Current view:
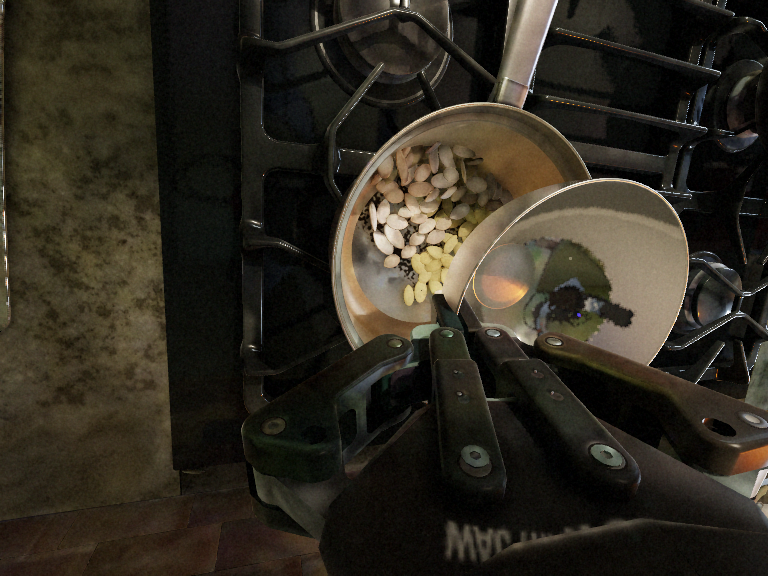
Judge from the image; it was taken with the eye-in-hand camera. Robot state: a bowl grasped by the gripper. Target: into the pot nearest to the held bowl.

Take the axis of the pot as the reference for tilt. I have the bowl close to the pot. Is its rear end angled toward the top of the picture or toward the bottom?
Bottom

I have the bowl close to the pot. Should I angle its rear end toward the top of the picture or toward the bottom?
Top

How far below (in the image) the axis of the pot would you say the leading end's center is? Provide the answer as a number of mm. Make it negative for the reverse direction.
+1.5

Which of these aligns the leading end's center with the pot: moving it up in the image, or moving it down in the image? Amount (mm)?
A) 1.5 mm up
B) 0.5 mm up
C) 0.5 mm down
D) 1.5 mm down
A

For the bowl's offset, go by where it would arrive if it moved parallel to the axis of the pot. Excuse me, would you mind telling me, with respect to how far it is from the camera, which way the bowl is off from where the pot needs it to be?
Too far from the camera
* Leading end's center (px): (503, 276)
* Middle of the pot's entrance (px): (481, 266)
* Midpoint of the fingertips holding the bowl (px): (445, 312)
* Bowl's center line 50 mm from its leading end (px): (563, 312)
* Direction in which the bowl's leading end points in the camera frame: [-0.27, -0.36, 0.89]
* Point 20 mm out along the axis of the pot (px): (501, 273)
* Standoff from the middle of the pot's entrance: 9.0 mm
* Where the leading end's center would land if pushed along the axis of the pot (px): (495, 273)
